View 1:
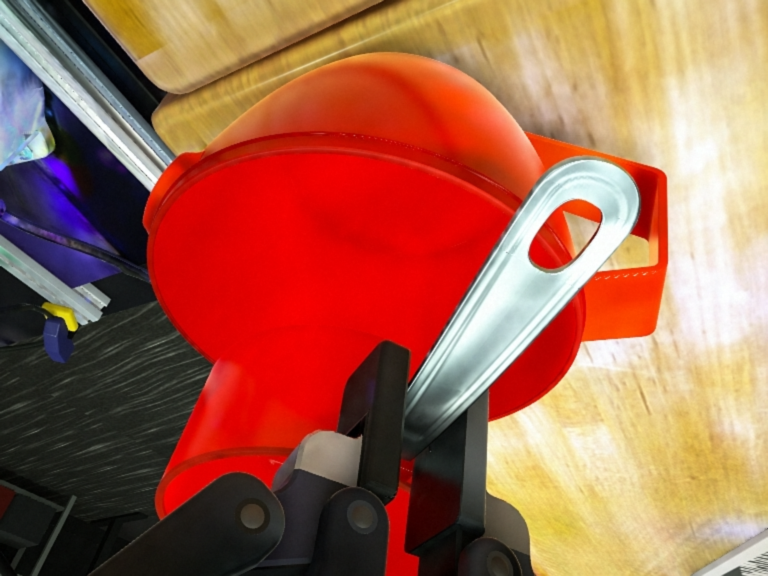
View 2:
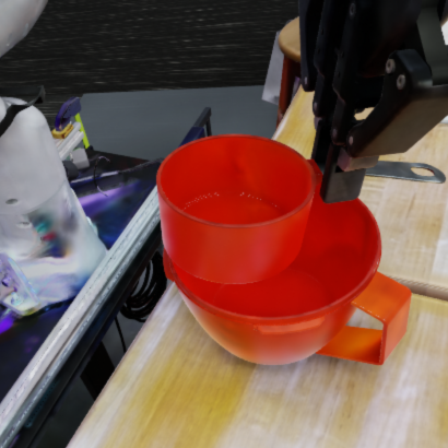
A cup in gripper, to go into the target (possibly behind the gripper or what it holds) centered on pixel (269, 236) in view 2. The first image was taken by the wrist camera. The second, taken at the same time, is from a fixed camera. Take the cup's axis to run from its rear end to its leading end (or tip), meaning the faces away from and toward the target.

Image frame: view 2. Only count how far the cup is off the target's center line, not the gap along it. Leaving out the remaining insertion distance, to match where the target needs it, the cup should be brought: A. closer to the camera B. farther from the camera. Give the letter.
B
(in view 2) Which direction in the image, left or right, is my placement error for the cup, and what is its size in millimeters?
Left, 24 mm
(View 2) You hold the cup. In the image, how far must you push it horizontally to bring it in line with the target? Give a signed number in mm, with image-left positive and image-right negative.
-24 mm
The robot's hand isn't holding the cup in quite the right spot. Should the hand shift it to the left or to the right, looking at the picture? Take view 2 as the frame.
It should shift it to the right.
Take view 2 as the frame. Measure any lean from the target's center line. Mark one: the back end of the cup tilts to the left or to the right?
right
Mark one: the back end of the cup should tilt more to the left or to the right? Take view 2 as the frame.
left
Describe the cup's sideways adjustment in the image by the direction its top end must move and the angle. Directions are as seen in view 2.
Left, 7°
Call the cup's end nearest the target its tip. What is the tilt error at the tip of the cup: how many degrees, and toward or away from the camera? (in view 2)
2° toward the camera
